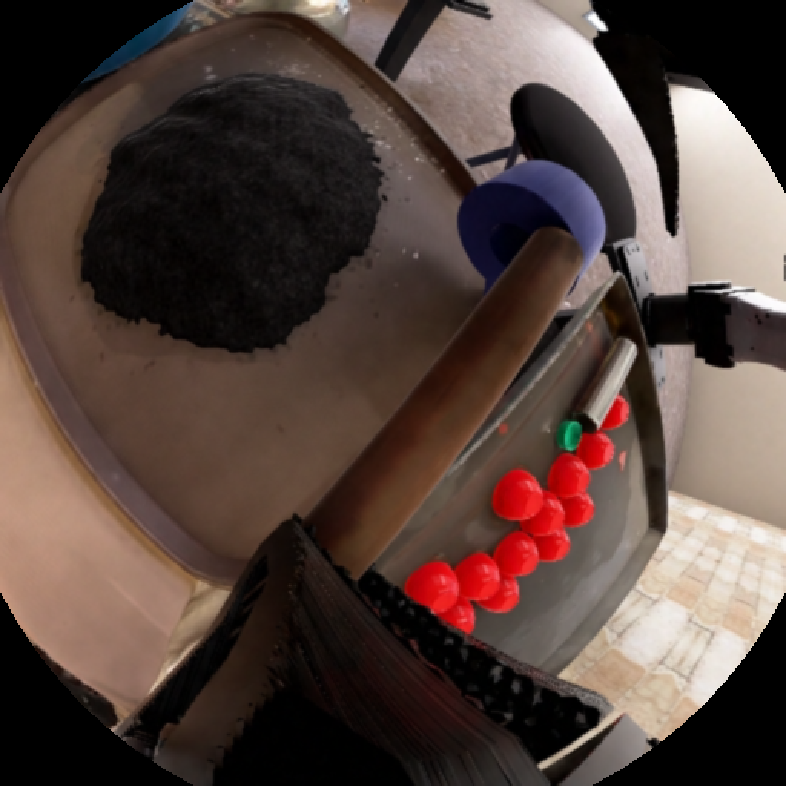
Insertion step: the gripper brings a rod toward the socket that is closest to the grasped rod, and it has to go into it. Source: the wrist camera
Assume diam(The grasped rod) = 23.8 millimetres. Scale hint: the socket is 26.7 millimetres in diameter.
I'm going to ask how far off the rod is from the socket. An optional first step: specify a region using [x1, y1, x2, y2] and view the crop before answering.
[390, 130, 750, 490]
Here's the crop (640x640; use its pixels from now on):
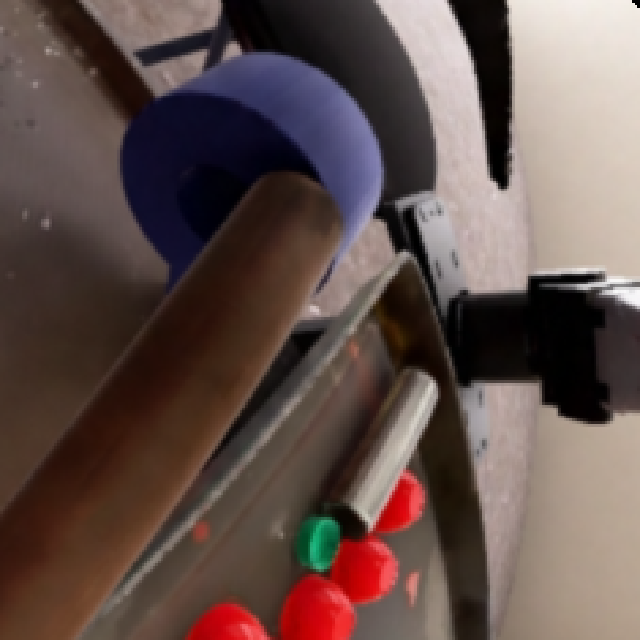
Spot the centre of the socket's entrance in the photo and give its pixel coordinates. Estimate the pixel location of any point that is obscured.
[219, 210]
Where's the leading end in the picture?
[297, 214]
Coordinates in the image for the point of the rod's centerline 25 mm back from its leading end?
[257, 275]
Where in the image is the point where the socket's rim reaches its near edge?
[244, 182]
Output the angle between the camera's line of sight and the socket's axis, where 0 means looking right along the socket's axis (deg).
44
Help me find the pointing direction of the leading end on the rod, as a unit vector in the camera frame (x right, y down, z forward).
[0.63, -0.75, 0.21]
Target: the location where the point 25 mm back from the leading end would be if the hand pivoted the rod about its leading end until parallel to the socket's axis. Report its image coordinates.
[249, 268]
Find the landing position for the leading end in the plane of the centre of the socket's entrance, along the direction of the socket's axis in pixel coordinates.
[303, 208]
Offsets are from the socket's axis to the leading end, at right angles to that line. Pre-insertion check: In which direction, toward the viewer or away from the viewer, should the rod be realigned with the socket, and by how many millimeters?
Away from the viewer, 21 mm
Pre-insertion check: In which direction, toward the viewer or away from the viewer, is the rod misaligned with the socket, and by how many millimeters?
Toward the viewer, 21 mm
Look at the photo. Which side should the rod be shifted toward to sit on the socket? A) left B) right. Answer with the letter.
A
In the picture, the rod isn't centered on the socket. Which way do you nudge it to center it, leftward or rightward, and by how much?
Leftward, 14 mm
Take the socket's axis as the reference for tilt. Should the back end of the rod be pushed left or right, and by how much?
Left, 5°
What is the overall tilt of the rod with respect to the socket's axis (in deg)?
5
